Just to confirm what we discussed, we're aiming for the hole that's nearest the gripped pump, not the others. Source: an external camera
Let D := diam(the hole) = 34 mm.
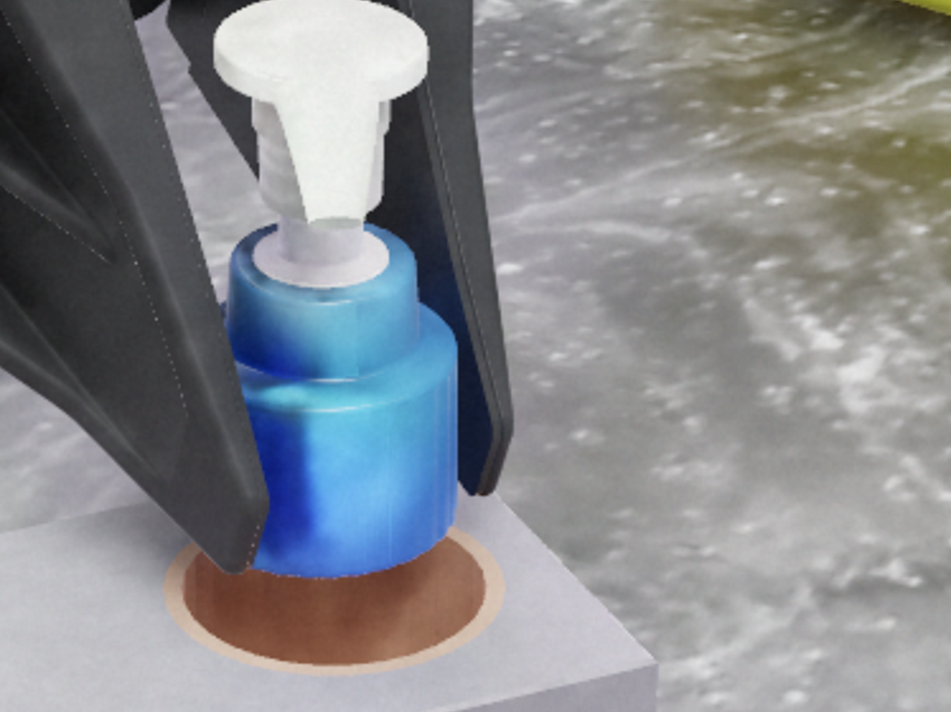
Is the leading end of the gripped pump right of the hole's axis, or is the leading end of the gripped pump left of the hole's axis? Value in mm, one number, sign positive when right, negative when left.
-1.5
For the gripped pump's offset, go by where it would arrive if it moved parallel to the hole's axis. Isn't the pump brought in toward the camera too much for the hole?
No
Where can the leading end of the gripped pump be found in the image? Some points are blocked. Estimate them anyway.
x=320, y=512
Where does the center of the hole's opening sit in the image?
x=334, y=586
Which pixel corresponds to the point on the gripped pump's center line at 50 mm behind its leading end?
x=323, y=107
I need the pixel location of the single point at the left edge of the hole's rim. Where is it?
x=179, y=586
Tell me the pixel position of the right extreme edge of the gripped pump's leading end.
x=458, y=513
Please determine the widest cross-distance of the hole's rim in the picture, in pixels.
302 px
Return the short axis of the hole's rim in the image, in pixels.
154 px
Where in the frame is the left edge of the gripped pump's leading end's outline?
x=182, y=511
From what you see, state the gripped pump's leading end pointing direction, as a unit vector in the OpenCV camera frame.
[-0.04, 0.86, 0.51]
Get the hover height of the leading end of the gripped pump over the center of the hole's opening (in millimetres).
8.1 mm
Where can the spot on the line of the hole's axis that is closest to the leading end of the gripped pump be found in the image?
x=334, y=523
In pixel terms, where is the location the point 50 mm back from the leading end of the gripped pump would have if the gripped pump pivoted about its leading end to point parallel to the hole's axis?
x=321, y=107
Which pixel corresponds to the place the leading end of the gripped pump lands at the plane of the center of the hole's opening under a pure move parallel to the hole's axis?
x=320, y=575
